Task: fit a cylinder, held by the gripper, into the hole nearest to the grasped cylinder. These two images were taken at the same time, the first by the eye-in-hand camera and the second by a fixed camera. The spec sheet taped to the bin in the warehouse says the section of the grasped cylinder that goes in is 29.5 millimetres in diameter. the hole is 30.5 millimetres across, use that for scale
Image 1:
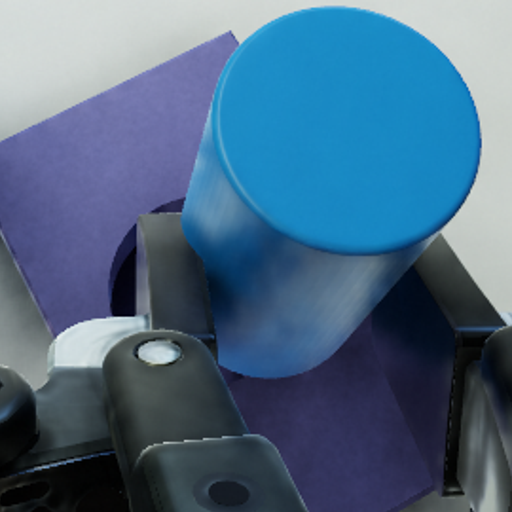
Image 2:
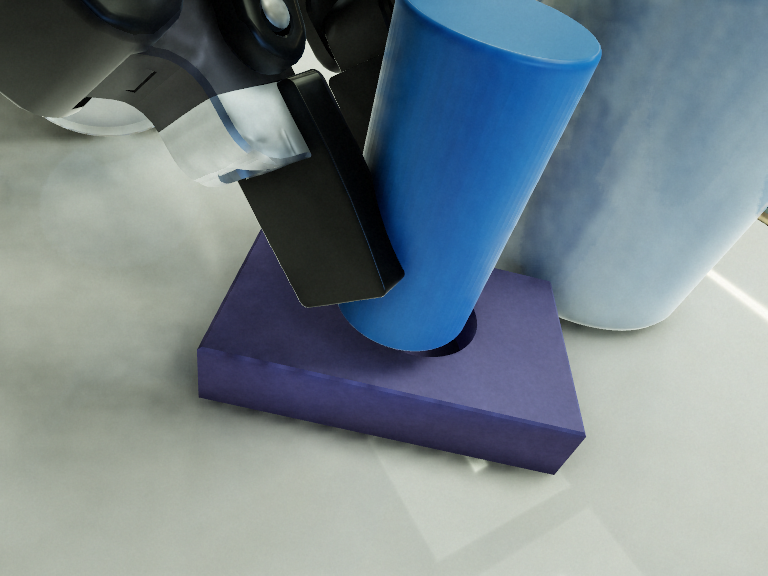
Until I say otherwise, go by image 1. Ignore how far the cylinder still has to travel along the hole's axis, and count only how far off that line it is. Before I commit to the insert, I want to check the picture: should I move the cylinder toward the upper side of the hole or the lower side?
Move it toward the upper side in the picture.
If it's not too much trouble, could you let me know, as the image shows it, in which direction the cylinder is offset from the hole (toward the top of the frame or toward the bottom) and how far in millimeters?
Toward the bottom of the frame, 1.1 mm
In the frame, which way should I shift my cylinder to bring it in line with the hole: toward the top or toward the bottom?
top
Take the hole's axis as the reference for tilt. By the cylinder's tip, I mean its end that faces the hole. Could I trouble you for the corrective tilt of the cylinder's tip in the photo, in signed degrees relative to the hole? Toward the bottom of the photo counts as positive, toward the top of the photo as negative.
-3°
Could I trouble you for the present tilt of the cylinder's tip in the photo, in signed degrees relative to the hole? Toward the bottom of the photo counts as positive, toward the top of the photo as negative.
+3°
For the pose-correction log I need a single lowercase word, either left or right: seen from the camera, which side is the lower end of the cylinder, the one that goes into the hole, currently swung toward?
left
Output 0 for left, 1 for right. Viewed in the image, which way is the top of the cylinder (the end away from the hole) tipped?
1
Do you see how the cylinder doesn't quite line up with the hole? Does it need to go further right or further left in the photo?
It needs to go further left.
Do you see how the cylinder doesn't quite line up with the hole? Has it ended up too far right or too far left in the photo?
It's ended up too far right.
